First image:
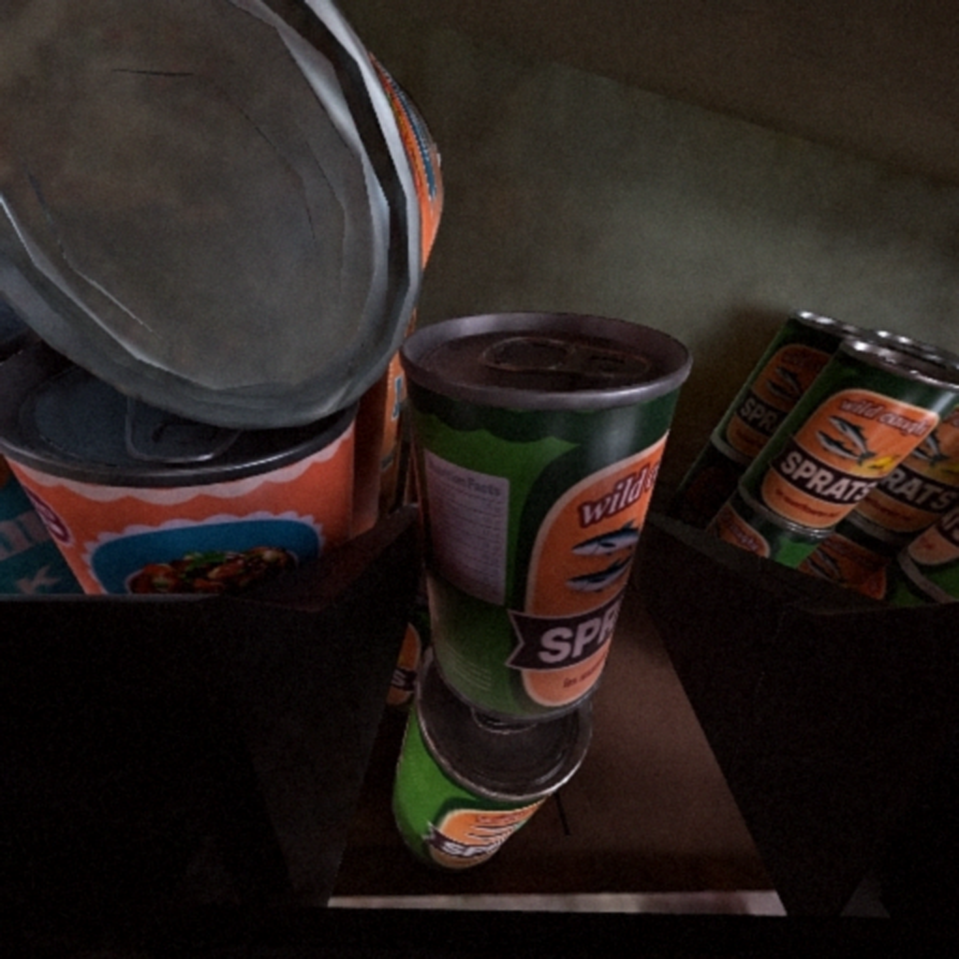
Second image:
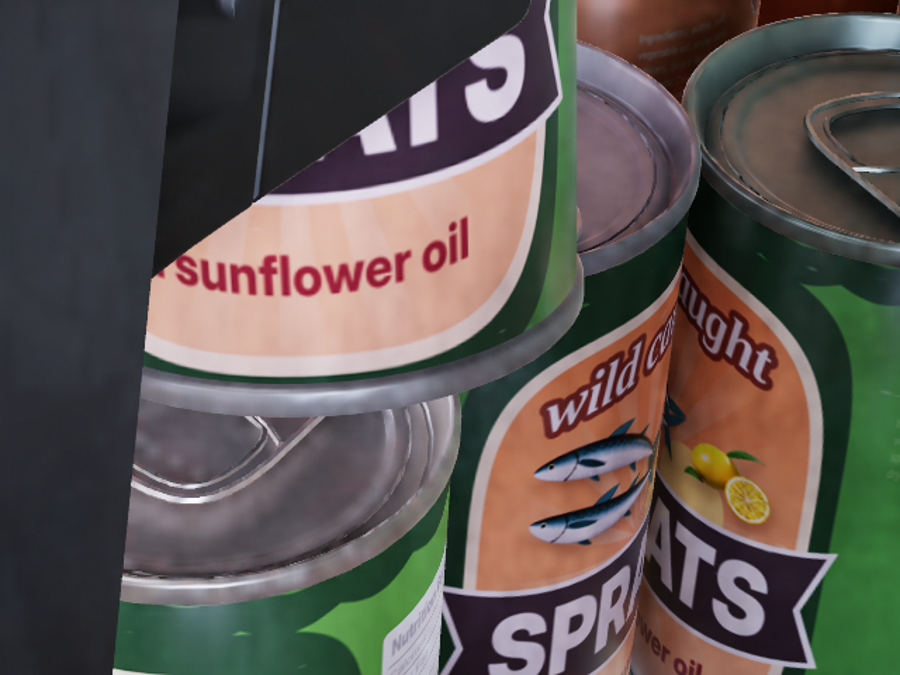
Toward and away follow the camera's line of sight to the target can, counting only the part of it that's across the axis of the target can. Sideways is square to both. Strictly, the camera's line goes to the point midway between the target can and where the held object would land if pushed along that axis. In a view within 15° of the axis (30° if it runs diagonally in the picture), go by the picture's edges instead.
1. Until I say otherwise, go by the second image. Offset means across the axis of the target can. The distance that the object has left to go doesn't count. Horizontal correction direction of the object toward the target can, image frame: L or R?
L
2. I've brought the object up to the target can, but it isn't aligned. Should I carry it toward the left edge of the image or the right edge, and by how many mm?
The left edge, 11.9 mm
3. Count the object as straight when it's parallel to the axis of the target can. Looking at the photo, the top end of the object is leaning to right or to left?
left
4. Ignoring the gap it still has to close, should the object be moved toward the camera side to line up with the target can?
Yes
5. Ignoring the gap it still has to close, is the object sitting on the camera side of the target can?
No
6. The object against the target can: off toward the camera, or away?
away
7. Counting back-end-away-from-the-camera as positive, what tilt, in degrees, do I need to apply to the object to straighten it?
-12.4 degrees
